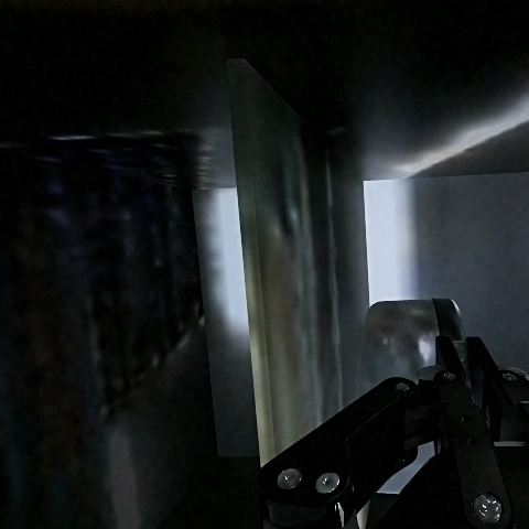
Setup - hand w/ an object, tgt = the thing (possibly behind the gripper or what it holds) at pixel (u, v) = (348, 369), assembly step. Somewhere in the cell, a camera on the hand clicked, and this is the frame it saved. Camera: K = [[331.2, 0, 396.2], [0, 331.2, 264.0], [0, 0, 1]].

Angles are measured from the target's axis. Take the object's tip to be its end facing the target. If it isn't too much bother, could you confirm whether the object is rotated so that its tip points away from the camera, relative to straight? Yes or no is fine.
No
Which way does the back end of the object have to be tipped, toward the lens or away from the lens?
Toward the lens
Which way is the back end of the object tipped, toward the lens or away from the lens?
Away from the lens
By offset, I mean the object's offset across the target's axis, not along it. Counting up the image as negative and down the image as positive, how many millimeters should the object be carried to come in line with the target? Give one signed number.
-12.4 mm
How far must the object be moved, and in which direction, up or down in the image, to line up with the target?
12.4 mm up
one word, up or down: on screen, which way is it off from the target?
down
